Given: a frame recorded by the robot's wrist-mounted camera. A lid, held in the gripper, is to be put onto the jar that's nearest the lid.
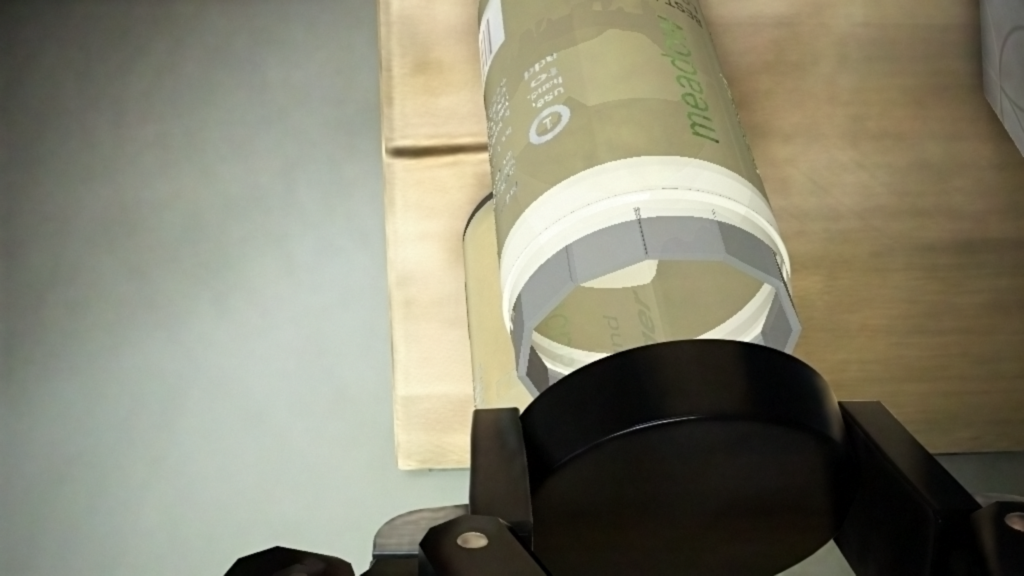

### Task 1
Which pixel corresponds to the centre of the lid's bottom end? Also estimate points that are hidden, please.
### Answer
(671, 445)
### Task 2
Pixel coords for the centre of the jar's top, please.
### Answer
(658, 353)
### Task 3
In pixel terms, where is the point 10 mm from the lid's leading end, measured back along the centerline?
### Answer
(682, 501)
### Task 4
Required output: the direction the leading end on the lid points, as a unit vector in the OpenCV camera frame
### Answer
[-0.07, -0.72, 0.69]
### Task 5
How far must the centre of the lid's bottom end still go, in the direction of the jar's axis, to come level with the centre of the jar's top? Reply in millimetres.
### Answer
13.0 mm
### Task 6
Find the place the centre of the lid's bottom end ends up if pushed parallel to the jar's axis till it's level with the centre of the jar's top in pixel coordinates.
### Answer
(656, 379)
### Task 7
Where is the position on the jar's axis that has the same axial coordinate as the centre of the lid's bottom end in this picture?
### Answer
(672, 420)
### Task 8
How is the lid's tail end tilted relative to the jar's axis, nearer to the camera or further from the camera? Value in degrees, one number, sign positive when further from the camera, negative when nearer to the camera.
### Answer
0
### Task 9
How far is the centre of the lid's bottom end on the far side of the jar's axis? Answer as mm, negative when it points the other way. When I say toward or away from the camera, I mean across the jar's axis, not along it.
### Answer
6.3
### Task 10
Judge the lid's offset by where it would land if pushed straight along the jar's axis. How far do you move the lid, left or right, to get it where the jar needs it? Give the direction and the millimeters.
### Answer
1.0 mm right
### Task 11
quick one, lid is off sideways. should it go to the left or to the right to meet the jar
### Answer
to the right
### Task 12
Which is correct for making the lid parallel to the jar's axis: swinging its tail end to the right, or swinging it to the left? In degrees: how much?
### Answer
0°
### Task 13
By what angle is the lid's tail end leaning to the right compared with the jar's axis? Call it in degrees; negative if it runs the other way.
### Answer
0
